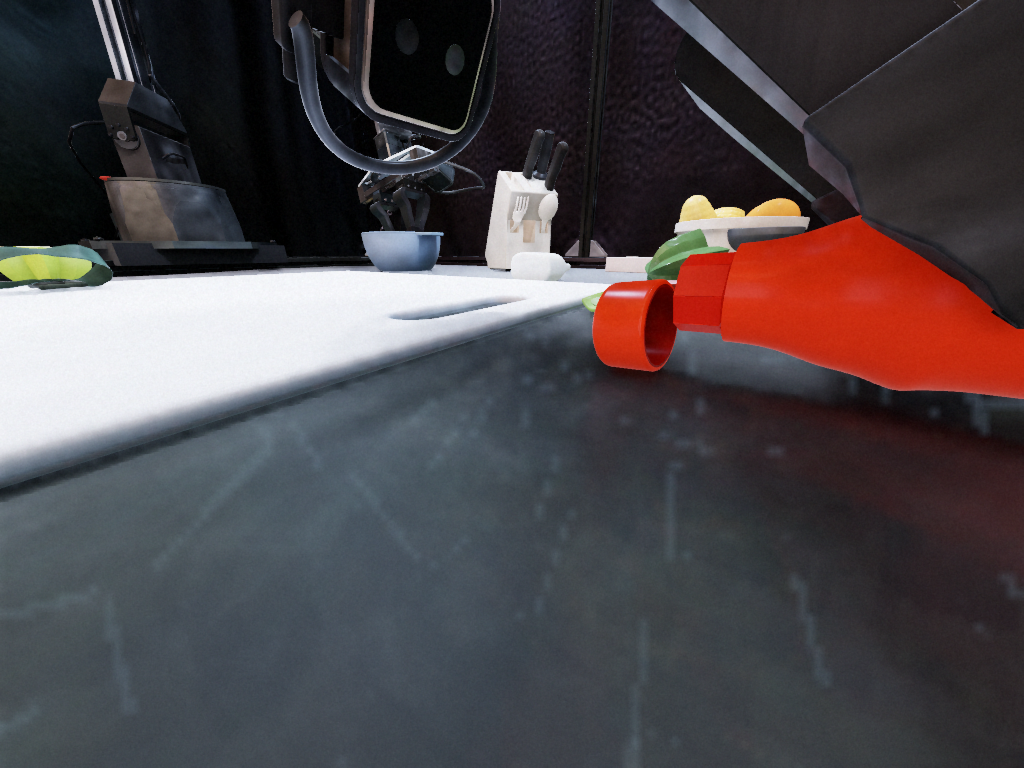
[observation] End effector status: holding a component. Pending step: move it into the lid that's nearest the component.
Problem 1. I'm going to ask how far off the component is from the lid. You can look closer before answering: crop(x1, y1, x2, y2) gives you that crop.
crop(464, 30, 1024, 590)
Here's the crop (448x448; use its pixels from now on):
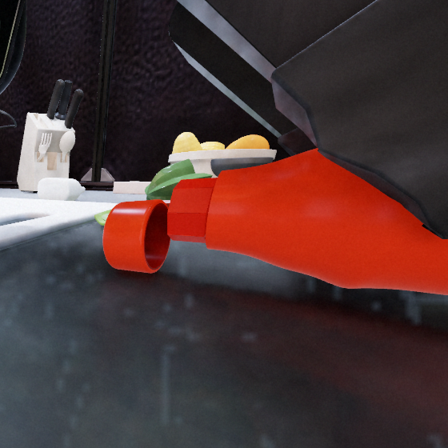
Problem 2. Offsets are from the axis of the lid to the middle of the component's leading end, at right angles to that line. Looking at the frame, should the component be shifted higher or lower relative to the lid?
Lower
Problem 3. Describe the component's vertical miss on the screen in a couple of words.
Too far up
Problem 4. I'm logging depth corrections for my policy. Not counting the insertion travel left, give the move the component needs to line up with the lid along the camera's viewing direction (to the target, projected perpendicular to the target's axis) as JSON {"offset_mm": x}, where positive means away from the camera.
{"offset_mm": -3.0}
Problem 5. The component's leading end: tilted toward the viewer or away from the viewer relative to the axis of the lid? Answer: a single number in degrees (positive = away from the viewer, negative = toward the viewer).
-4
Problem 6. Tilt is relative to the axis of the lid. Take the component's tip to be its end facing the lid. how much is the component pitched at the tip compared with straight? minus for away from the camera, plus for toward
+4°
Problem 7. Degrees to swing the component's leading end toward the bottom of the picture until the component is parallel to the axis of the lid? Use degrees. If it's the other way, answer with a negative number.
3
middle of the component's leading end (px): (176, 211)
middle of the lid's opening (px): (158, 237)
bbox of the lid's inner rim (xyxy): [144, 205, 170, 267]
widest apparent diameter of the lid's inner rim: 63 px
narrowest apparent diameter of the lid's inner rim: 24 px
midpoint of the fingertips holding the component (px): (421, 223)
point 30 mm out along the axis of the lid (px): (313, 241)
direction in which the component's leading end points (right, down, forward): [-0.74, -0.19, 0.64]
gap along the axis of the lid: 3.0 mm
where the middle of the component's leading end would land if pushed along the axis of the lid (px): (165, 211)
